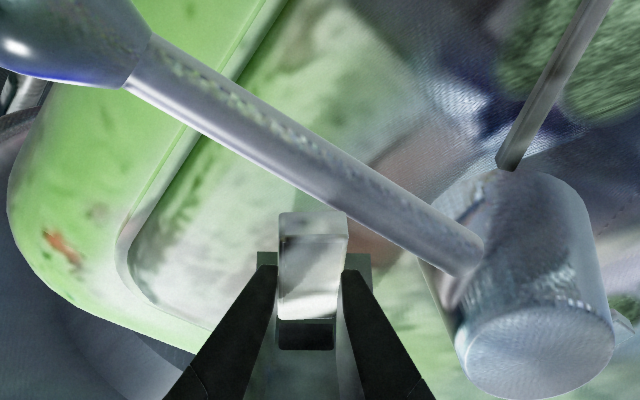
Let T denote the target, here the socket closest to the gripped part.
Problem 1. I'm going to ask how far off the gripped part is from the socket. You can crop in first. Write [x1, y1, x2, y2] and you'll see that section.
[170, 120, 450, 400]
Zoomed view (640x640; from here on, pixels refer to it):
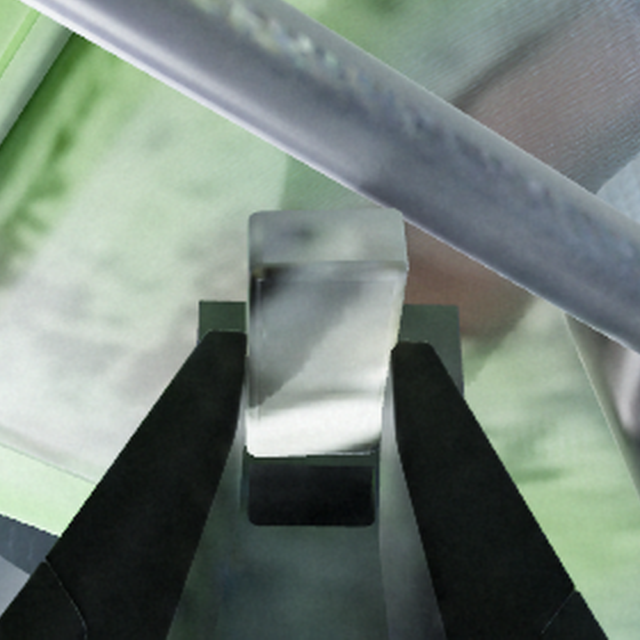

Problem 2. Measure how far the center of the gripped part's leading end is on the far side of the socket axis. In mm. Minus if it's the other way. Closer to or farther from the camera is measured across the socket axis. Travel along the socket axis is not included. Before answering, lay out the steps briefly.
Leading end at [312, 429], socket at [311, 495]
Gap along the axis ≈ 25.3 mm
Pushed straight in, it lands at [305, 541]
Its miss has a component of 46.4 px to the near side
Scale that way ≈ 7.64 px/mm
Offset = 46.4 / 7.64 = 6.1 mm
So: -6.1

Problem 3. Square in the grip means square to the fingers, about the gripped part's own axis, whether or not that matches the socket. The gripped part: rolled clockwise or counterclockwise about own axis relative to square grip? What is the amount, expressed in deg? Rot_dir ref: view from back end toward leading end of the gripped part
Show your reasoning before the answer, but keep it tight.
Across its leading end, its midline runs from [245, 431] to [379, 427]
Square in the fingers, that would run from [246, 426] to [379, 433]
So it's rolled about 6° counterclockwise
So: Counterclockwise, 6 degrees

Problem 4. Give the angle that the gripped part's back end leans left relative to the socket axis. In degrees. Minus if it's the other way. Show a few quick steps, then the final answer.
Leading end at [312, 429]
30 mm back along its center line: [326, 260]
If it were straight, that would be at [324, 256]
The difference has a component of 2.6 px right
At about 11.15 px/mm, that's 2.6 / 11.15 = 0.2 mm
Its back end leans asin(0.2 / 30) = 0° that way
So: 0

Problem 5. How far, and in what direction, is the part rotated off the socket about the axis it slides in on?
3 degrees counterclockwise

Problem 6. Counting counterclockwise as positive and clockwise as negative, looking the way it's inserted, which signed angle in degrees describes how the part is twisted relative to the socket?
3°

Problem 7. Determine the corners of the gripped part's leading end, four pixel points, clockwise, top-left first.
[245, 403], [376, 399], [381, 457], [246, 461]

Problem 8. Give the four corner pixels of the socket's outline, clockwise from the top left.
[249, 464], [374, 466], [375, 527], [247, 525]

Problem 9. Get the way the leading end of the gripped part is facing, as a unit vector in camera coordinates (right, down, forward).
[-0.06, 0.63, 0.77]

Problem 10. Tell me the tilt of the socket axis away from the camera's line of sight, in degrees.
28 degrees
